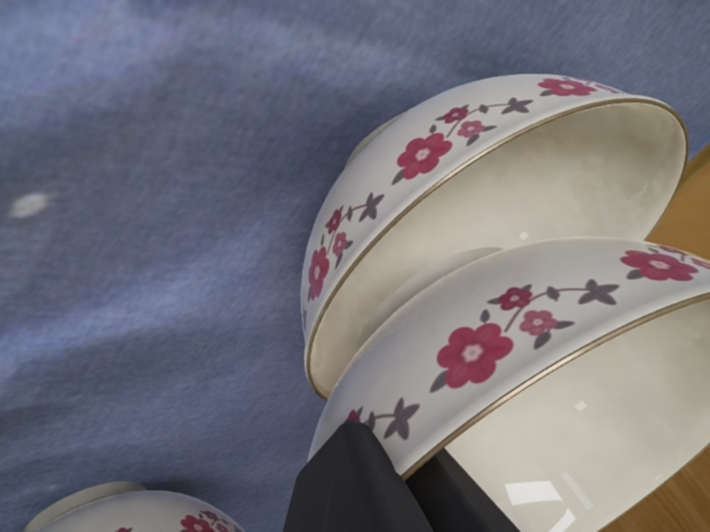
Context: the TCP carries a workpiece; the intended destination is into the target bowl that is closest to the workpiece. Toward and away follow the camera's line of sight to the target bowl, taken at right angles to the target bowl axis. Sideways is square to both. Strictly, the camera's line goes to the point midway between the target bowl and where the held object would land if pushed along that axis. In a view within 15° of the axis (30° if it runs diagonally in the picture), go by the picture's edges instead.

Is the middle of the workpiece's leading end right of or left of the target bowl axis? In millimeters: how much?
15 mm left

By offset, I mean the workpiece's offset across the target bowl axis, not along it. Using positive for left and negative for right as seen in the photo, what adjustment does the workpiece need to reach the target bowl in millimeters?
-15 mm

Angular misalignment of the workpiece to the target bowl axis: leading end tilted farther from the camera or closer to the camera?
farther

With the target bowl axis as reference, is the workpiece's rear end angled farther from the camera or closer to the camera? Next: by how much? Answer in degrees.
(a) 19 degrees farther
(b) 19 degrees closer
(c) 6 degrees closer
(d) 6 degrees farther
c

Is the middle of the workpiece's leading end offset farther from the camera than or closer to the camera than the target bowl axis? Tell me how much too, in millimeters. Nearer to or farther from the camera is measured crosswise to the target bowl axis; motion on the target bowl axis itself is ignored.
11 mm closer

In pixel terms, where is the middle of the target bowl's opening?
(503, 279)

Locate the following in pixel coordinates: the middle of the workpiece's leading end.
(443, 321)

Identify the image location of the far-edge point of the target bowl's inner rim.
(538, 337)

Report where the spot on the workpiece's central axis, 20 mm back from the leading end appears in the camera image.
(500, 401)

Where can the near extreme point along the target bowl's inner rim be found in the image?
(447, 182)

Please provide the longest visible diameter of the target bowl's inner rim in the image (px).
440

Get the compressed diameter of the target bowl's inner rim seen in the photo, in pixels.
178

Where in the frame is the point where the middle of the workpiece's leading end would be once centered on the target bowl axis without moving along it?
(516, 295)

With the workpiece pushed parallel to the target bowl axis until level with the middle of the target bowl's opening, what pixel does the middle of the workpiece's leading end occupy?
(430, 303)
